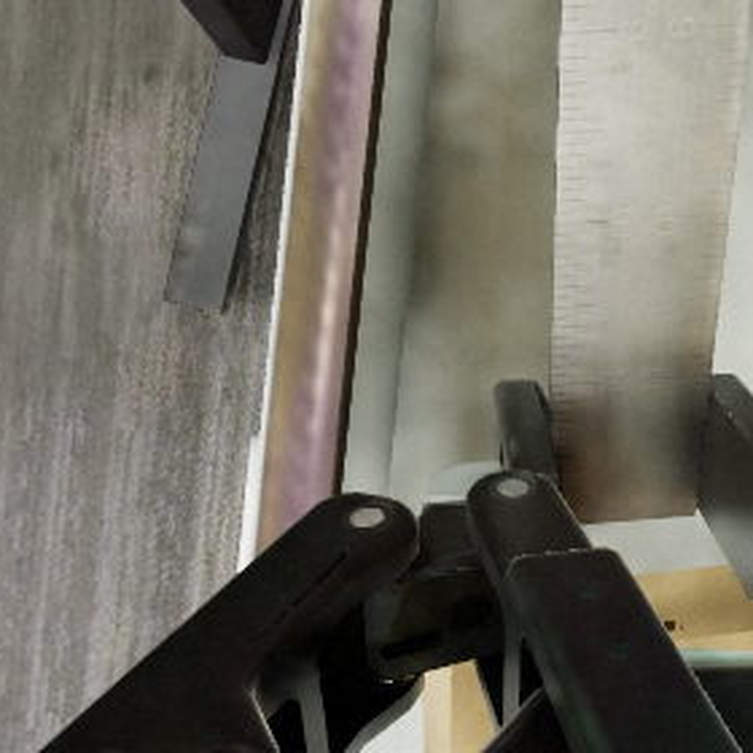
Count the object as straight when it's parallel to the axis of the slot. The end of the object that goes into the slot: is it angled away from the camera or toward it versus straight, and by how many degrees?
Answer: Away from the camera, 5°
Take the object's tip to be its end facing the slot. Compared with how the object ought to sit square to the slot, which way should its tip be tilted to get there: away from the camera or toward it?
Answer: Toward it
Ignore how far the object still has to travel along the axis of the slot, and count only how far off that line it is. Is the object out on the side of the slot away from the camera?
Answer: No
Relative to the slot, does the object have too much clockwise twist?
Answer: Yes.
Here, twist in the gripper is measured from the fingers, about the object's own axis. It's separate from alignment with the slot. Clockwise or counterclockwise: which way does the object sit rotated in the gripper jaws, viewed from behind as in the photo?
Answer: Counterclockwise
